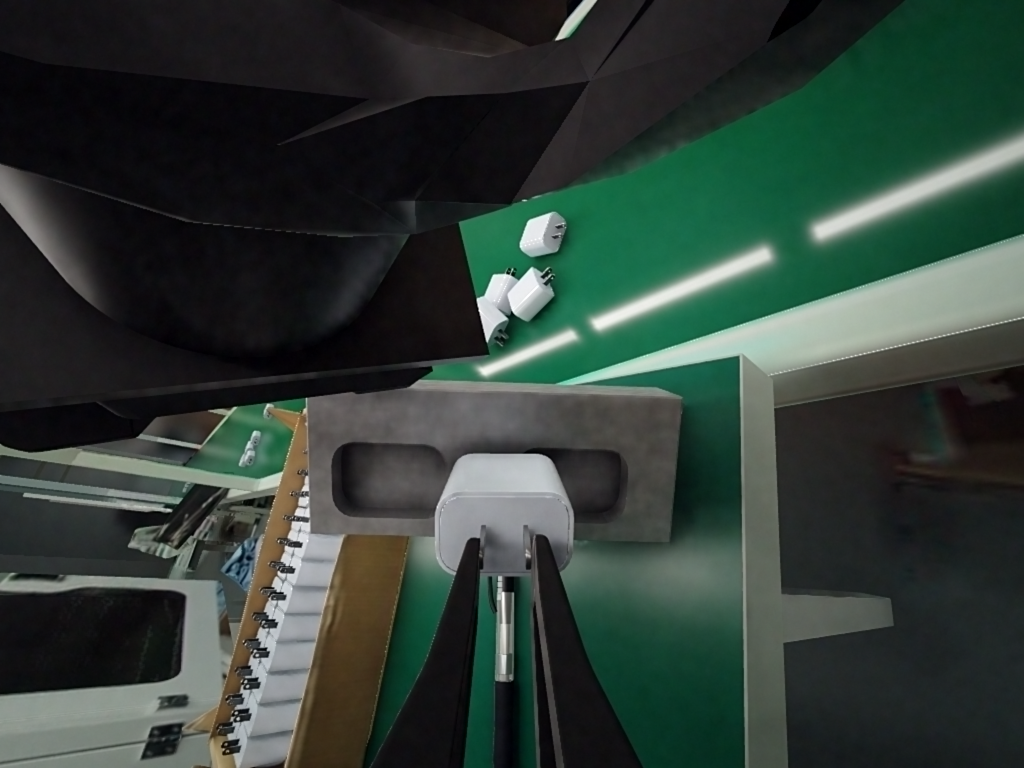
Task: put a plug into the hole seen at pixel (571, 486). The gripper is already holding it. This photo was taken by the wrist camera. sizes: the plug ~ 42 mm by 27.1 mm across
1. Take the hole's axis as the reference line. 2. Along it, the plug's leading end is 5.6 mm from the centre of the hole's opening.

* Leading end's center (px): (504, 485)
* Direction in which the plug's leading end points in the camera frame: [-0.02, -0.10, 1.00]
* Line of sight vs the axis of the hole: 23°
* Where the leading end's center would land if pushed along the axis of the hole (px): (504, 480)
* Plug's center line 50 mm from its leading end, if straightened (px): (503, 551)
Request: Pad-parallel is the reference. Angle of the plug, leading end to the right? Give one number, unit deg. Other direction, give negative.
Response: 0
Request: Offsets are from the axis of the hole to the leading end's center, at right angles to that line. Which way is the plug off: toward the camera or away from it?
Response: Toward the camera, 8.3 mm.
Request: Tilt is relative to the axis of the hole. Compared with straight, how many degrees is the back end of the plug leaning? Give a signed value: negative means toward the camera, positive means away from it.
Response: -2°
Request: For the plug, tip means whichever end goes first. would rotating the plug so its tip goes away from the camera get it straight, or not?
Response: no
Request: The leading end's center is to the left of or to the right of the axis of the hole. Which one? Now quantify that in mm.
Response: Left, 26.9 mm
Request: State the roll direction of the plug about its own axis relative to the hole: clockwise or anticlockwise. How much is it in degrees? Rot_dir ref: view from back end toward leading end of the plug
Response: Anticlockwise, 1°
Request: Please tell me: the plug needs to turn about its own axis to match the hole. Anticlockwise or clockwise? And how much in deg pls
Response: Clockwise, 1°
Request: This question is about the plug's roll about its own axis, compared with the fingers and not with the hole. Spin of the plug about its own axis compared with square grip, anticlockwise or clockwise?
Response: Anticlockwise
